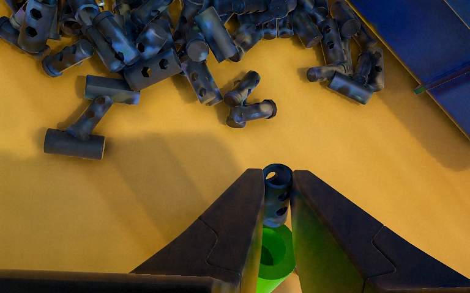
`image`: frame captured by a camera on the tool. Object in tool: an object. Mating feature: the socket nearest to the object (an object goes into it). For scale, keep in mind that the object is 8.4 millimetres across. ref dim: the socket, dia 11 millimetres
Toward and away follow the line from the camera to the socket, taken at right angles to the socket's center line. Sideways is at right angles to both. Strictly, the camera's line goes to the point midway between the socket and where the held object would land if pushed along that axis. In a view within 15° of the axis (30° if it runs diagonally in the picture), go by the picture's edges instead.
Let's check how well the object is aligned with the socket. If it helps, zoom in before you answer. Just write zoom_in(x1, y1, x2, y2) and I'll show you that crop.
zoom_in(220, 123, 390, 293)
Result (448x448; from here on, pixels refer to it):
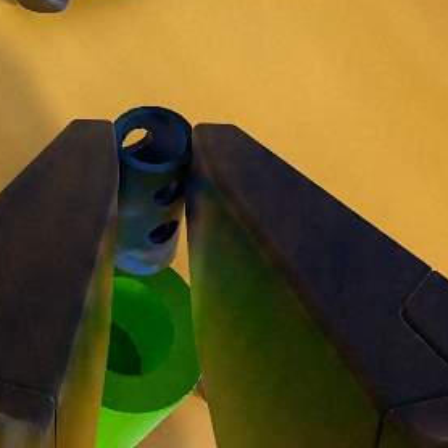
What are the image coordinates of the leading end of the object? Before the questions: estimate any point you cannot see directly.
(139, 243)
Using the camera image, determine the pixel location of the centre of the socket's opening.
(125, 325)
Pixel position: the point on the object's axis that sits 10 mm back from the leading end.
(146, 188)
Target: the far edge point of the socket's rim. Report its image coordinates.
(151, 289)
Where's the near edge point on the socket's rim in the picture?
(96, 362)
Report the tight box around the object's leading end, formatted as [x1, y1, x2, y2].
[101, 212, 178, 276]
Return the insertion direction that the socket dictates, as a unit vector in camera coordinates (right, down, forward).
[-0.25, 0.57, 0.78]
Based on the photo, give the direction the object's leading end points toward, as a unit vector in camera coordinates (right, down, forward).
[-0.01, 0.70, 0.72]
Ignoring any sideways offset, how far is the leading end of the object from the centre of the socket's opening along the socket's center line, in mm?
2.5 mm
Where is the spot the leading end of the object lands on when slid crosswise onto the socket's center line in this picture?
(132, 316)
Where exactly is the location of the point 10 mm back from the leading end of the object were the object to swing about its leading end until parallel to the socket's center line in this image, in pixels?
(171, 200)
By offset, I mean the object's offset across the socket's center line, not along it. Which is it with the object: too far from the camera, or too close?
Too far from the camera, 7.7 mm.
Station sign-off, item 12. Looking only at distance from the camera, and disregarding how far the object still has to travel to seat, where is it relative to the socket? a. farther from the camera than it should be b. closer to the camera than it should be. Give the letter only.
a
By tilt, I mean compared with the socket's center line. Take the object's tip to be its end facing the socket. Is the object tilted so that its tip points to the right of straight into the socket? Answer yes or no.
yes
